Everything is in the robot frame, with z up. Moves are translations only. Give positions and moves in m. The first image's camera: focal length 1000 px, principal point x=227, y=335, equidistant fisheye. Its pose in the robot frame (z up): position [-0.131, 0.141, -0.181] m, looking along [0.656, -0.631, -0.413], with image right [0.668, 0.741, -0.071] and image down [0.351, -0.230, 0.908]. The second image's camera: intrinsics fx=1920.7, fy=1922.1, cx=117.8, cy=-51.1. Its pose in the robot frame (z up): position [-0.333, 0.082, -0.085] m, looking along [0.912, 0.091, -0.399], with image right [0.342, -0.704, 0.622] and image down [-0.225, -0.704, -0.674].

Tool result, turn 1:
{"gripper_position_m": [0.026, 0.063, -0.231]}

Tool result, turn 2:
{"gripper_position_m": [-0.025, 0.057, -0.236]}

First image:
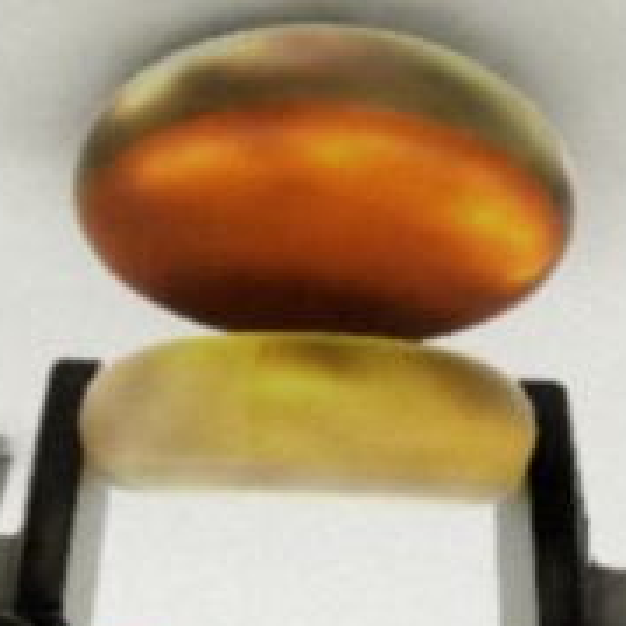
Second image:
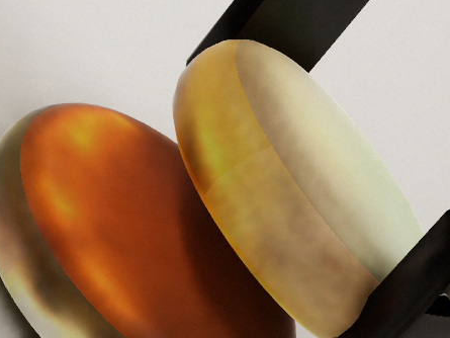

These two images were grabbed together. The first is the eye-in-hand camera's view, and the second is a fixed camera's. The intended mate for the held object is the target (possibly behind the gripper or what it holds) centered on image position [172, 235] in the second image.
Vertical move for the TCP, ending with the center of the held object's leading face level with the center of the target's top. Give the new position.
[-0.025, 0.057, -0.243]

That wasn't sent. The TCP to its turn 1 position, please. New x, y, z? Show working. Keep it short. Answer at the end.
Now at [-0.025, 0.057, -0.236]
Move by [0.051, 0.006, 0.005]
x: -0.025 + 0.051 = 0.026
y: 0.057 + 0.006 = 0.063
z: -0.236 + 0.005 = -0.231
=> [0.026, 0.063, -0.231]

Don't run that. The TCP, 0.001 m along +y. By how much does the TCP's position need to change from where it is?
[0.000, 0.001, 0.000]
